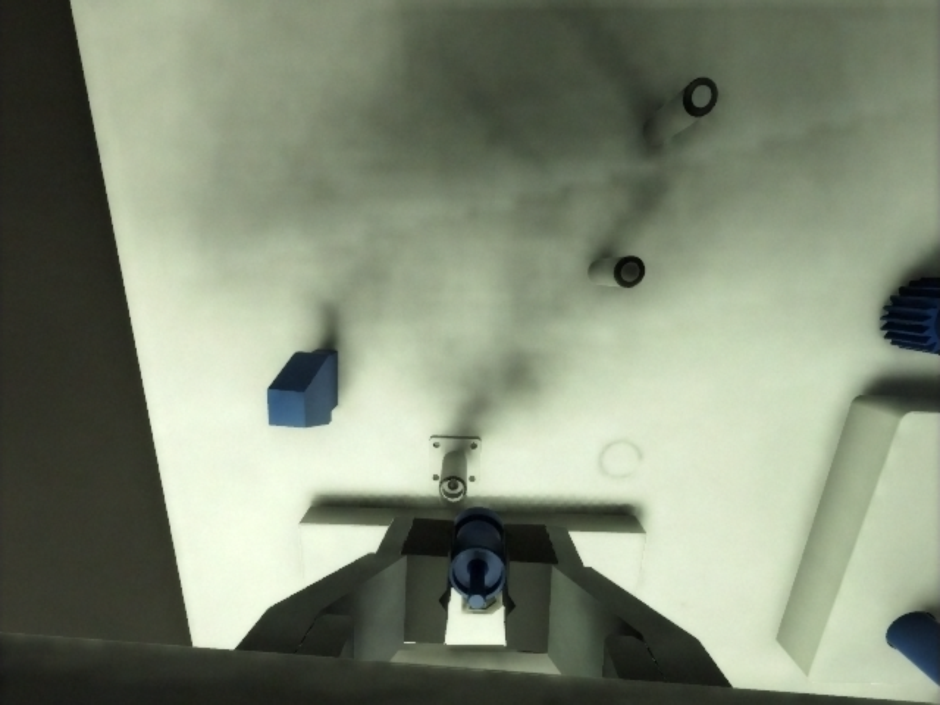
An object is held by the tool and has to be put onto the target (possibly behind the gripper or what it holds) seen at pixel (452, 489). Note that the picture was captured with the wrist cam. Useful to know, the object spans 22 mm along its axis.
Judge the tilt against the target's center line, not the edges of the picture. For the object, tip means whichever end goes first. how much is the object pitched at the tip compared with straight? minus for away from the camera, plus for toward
-7°

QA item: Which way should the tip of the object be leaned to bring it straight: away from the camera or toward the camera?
The tip should be leaned 7° toward the camera.

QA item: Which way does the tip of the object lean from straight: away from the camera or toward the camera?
The tip leans 7° away from the camera.

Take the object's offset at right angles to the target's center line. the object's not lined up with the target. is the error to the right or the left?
to the right

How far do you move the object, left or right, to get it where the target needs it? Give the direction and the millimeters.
7.4 mm left

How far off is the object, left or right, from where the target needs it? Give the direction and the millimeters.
7.4 mm right

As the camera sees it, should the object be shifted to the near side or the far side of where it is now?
the near side

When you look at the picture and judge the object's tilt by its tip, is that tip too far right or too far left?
The tip is too far right.
